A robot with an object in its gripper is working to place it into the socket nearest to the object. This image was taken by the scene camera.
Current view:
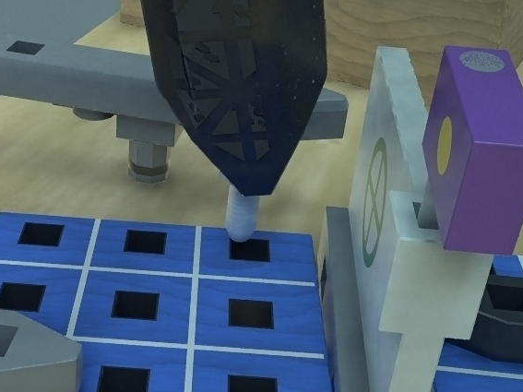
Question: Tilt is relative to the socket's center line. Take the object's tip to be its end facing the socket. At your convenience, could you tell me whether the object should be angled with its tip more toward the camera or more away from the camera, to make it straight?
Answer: Toward
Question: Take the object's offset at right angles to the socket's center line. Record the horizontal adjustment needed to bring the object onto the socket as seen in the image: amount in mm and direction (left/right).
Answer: 2.5 mm right
